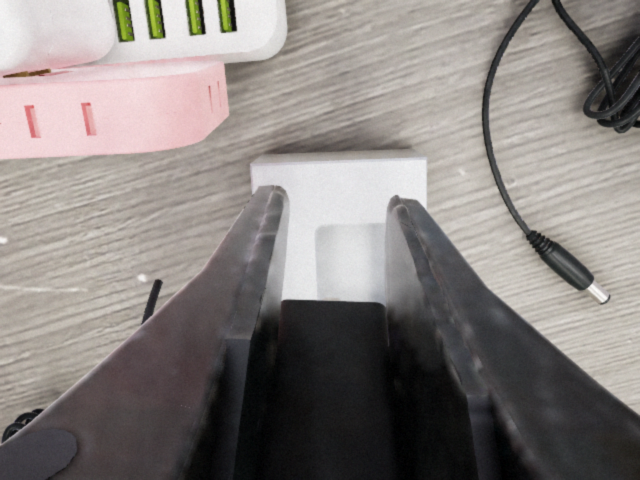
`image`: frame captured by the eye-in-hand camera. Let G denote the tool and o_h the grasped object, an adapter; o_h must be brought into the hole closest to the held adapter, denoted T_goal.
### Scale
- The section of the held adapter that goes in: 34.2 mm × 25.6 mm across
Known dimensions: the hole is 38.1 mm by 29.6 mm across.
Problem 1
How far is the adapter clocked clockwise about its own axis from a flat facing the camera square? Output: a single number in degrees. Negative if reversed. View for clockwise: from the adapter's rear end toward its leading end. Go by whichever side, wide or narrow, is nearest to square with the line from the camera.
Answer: 0

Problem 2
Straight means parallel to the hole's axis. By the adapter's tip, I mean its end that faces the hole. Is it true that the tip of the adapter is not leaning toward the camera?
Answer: No

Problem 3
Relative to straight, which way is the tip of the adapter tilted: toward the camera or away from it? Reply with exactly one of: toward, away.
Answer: toward

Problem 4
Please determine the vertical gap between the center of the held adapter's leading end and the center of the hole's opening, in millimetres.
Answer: 35.3

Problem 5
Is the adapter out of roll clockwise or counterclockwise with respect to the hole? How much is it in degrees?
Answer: 4° clockwise

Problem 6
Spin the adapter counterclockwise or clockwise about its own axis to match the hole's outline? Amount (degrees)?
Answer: 4° counterclockwise

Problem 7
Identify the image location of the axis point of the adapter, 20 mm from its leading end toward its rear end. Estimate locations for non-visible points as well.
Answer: (329, 368)

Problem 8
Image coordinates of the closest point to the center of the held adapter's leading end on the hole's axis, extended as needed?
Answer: (367, 320)

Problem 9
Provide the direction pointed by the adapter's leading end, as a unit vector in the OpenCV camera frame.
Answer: [0.03, -0.46, 0.89]

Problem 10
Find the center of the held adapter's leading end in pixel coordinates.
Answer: (330, 319)

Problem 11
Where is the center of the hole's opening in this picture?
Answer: (361, 280)

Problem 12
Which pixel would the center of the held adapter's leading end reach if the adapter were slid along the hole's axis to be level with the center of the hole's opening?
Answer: (331, 278)

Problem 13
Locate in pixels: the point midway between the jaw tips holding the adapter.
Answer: (337, 187)

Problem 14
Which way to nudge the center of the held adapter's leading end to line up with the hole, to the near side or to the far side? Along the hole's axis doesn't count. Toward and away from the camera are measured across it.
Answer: Far side
